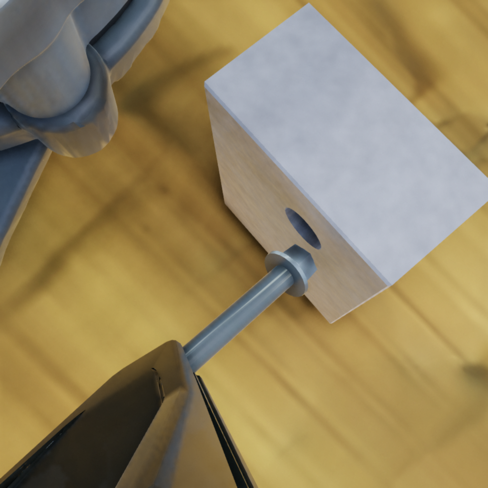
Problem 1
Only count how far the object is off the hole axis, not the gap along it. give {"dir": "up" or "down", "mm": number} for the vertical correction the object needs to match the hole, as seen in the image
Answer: {"dir": "up", "mm": 4.8}
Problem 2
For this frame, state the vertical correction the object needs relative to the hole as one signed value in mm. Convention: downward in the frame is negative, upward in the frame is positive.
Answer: +4.8 mm
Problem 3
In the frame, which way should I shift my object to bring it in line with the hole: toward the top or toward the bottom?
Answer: top
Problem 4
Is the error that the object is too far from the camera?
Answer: No
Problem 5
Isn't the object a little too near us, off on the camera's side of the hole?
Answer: Yes
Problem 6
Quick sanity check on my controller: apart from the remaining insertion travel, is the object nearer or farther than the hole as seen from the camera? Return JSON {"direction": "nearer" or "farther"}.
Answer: {"direction": "nearer"}
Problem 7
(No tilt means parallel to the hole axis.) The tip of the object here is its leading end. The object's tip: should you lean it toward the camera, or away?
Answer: toward
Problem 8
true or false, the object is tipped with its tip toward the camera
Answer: false
